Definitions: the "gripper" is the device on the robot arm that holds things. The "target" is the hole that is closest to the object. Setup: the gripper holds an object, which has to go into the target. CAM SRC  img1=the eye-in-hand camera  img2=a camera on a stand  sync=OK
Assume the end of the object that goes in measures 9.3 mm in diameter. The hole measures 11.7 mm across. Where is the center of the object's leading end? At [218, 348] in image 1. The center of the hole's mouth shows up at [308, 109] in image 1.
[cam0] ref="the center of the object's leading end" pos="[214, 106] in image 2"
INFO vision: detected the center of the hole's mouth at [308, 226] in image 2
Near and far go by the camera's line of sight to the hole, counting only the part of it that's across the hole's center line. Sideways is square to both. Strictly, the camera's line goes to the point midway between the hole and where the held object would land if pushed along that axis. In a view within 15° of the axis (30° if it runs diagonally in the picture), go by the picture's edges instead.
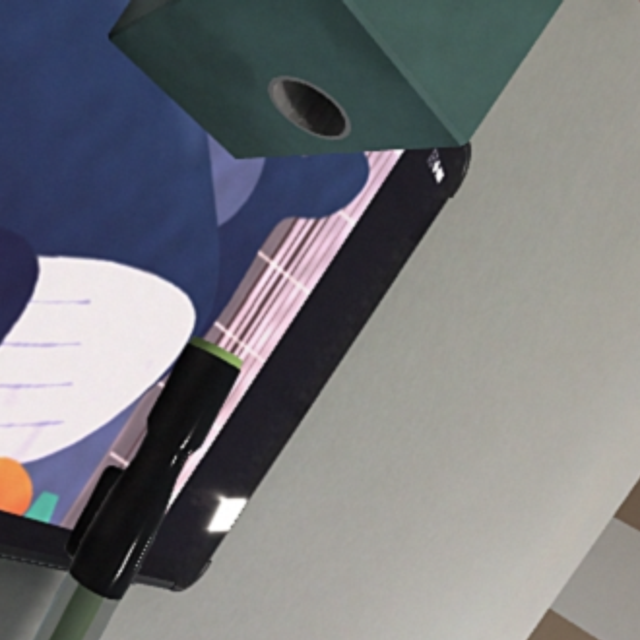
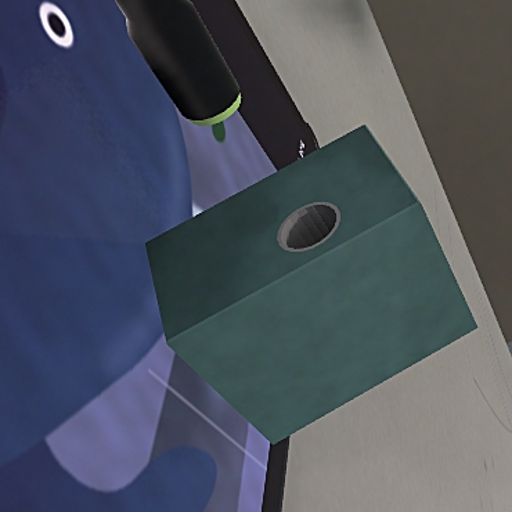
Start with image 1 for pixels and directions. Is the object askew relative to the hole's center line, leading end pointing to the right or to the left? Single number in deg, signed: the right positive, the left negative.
-6
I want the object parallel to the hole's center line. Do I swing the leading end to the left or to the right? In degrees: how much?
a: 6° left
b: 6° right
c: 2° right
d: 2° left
b
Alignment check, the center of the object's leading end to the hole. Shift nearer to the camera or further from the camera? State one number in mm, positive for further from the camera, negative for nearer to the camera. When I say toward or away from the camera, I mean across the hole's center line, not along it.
-6.3
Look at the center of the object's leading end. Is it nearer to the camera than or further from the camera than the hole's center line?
Further
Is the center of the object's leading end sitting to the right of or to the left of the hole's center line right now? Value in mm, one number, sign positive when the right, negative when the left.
+8.4
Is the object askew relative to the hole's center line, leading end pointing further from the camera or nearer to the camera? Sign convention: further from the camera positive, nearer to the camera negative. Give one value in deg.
-1
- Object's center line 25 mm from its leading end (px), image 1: [141, 494]
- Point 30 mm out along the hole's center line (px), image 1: [190, 286]
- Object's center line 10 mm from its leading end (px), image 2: [178, 48]
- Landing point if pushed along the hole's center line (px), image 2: [317, 260]
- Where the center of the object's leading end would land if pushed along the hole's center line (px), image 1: [346, 156]
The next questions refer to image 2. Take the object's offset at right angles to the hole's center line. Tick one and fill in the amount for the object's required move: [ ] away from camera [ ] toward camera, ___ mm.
Away from camera, 10.3 mm
